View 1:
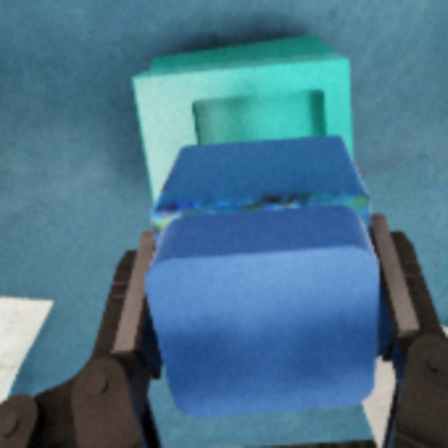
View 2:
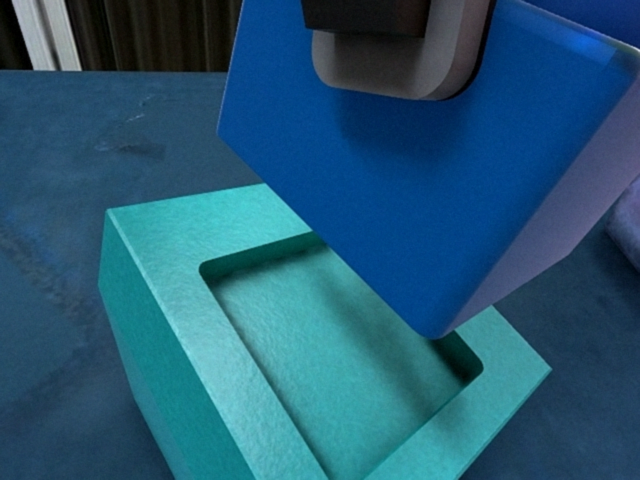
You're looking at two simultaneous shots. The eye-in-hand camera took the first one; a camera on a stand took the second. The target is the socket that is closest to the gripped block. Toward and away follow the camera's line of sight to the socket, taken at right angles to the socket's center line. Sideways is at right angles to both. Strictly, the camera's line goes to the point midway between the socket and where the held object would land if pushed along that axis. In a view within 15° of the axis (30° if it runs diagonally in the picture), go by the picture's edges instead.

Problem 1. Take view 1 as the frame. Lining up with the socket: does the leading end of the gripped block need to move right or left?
Left
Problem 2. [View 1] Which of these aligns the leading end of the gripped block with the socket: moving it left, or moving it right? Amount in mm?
Left, 0.7 mm
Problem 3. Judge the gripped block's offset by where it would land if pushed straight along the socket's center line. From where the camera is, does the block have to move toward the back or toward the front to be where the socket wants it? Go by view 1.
front
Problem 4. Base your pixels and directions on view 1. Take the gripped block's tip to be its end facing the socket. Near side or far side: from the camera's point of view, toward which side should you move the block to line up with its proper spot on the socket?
Near side
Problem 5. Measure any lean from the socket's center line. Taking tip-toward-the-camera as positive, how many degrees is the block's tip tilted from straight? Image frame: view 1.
8 degrees
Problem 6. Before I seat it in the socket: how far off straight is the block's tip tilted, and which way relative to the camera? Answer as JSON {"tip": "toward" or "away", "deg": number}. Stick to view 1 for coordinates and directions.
{"tip": "toward", "deg": 8}
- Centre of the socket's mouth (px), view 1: (263, 157)
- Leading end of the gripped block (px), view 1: (267, 210)
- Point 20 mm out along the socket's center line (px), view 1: (264, 171)
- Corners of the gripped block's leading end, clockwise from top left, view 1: (177, 145), (344, 133), (344, 265), (200, 276)
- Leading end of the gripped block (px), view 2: (401, 194)
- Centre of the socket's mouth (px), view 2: (351, 319)
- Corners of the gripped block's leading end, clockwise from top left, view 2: (210, 129), (389, 125), (572, 252), (428, 347)
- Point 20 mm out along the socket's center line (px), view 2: (385, 277)
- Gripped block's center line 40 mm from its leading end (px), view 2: (496, 12)
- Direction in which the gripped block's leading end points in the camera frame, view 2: [-0.32, 0.76, 0.56]
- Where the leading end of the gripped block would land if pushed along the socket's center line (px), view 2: (331, 294)
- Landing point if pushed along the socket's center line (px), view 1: (265, 174)
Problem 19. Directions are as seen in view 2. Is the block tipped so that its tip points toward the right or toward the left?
Its tip points toward the right.
